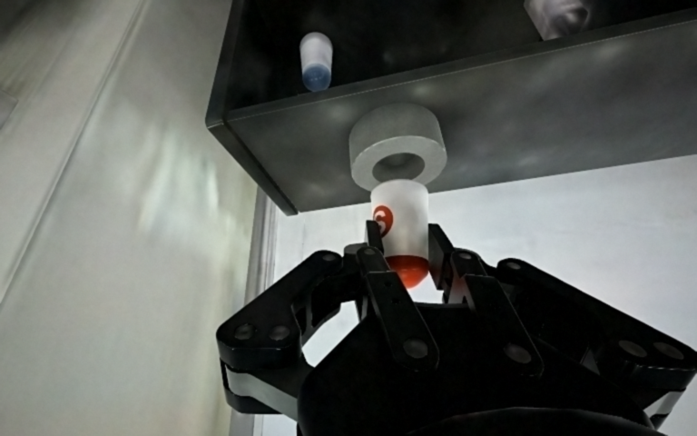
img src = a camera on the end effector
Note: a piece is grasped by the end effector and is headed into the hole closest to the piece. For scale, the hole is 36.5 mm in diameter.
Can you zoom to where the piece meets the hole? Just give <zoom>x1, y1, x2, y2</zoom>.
<zoom>310, 60, 550, 300</zoom>
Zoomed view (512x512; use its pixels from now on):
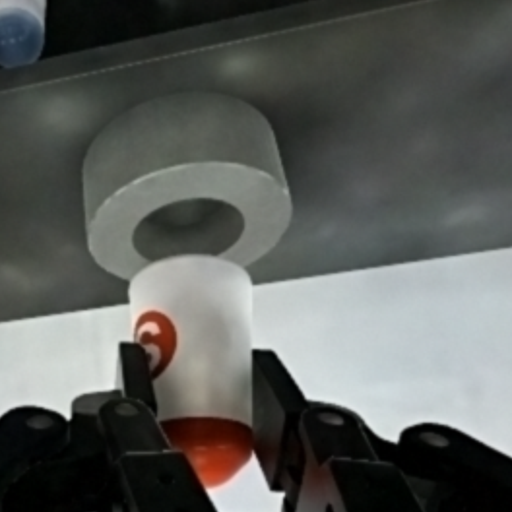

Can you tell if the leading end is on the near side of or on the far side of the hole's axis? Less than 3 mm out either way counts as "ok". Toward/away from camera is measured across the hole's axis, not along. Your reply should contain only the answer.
Near side

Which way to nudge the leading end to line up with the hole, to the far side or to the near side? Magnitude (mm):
Far side, 9 mm

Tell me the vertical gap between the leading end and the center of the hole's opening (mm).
24 mm

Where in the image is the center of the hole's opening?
(187,234)

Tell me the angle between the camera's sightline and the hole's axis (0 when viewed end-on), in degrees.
55 degrees

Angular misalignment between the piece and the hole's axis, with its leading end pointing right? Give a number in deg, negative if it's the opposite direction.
+5

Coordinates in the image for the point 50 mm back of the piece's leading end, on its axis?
(196,449)

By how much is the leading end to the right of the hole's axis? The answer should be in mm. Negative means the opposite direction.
-2

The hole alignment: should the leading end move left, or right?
Right

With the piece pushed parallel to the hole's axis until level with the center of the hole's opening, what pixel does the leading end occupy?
(178,219)

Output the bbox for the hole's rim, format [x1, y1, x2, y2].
[132, 198, 244, 264]

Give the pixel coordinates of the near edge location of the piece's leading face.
(183,251)

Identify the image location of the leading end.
(188,284)

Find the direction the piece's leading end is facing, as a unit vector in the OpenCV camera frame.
[0.03, -0.90, 0.43]
